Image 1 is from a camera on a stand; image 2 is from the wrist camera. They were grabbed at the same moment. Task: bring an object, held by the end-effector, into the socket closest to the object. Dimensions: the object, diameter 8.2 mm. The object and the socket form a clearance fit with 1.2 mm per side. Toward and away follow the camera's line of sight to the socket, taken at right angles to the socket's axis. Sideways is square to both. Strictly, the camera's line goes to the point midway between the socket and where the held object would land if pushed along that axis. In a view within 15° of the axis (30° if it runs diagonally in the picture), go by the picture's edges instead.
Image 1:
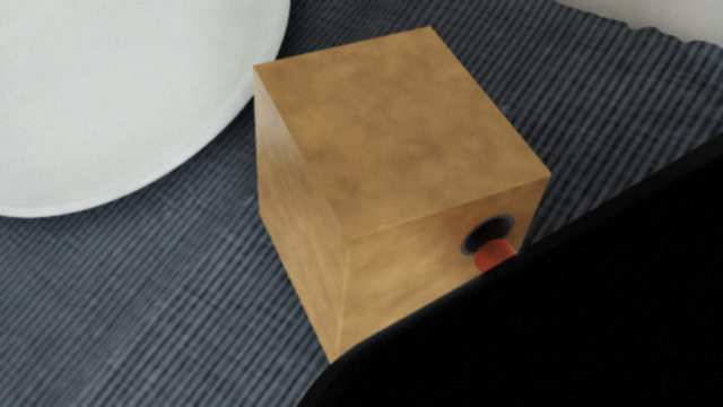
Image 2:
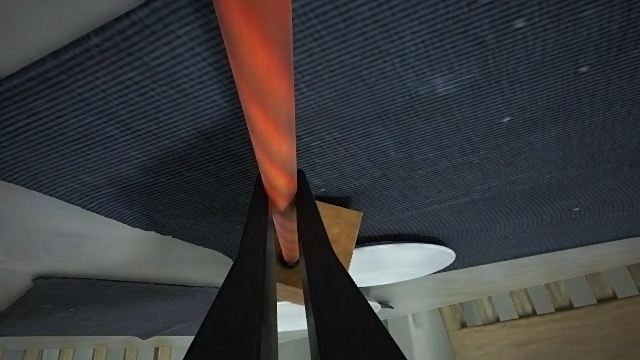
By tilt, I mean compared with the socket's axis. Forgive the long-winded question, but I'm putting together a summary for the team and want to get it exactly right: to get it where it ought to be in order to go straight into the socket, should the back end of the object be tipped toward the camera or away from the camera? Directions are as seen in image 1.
Away

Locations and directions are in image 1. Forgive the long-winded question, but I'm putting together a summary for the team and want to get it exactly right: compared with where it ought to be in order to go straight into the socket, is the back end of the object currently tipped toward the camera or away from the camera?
Toward

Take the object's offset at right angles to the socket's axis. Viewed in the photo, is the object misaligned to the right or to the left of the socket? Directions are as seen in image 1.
Left
